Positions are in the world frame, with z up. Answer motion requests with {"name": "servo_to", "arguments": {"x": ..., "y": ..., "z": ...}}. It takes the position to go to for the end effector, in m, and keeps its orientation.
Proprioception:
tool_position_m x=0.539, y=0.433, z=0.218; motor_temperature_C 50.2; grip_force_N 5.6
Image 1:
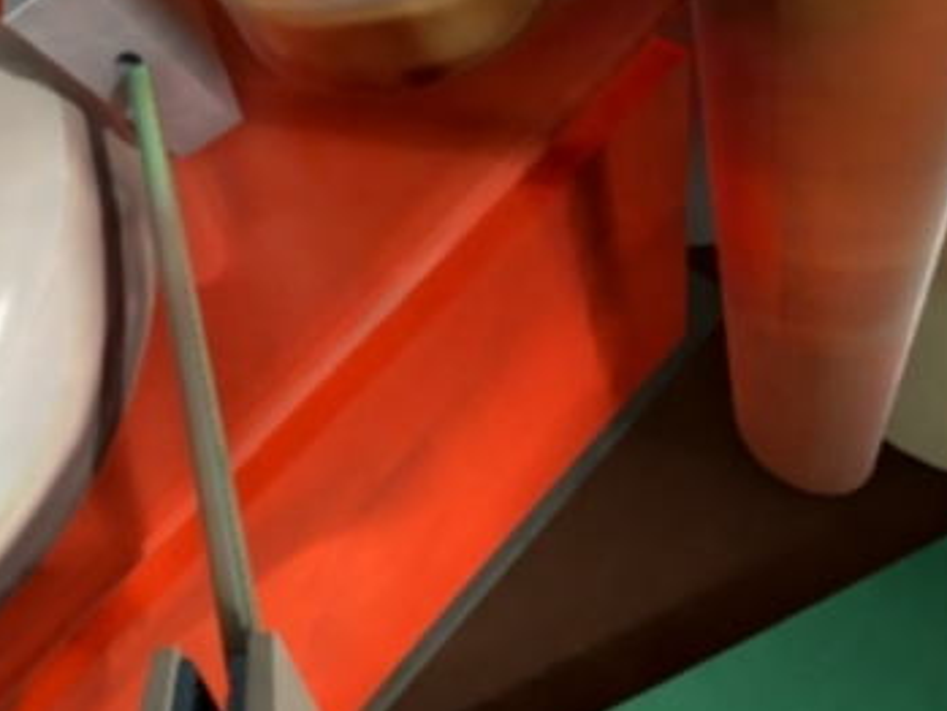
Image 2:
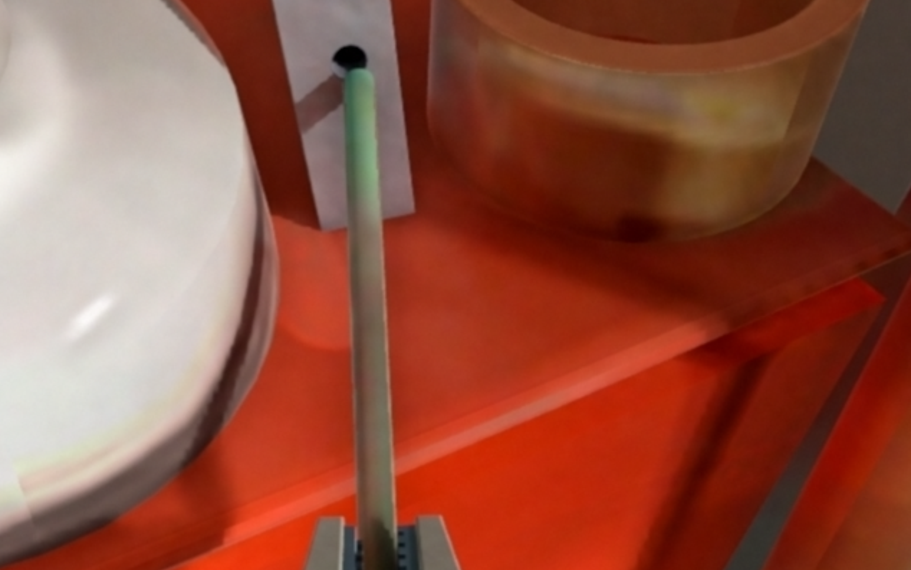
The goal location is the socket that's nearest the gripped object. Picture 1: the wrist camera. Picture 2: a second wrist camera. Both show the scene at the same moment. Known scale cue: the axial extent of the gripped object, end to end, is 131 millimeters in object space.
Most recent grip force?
5.6 N
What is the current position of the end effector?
x=0.539, y=0.433, z=0.218
